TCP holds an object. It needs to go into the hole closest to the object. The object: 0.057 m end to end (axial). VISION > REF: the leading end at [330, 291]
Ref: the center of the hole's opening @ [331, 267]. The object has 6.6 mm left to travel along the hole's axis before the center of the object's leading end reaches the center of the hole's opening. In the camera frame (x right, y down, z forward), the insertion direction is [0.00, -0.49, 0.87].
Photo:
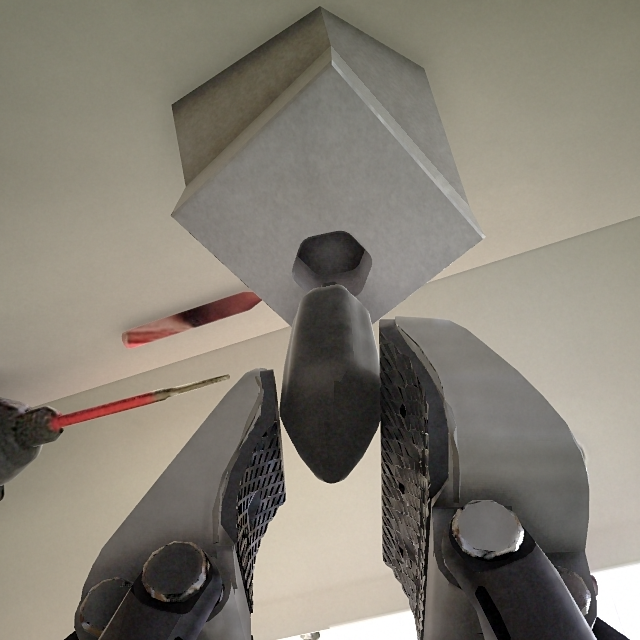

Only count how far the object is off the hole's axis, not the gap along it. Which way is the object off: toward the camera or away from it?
Away from the camera, 3.0 mm.

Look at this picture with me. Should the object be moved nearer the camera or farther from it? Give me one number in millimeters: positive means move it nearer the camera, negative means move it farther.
+3.0 mm

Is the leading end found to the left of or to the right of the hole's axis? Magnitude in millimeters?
0.4 mm left

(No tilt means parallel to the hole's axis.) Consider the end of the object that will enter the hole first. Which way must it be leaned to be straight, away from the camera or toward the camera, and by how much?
Away from the camera, 5°

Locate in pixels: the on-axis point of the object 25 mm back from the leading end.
[331, 357]

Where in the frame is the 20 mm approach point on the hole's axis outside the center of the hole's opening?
[332, 307]

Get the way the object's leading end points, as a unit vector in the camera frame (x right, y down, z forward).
[0.01, -0.57, 0.83]

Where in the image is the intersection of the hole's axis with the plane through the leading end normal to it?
[332, 280]

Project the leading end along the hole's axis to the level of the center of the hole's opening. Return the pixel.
[330, 279]
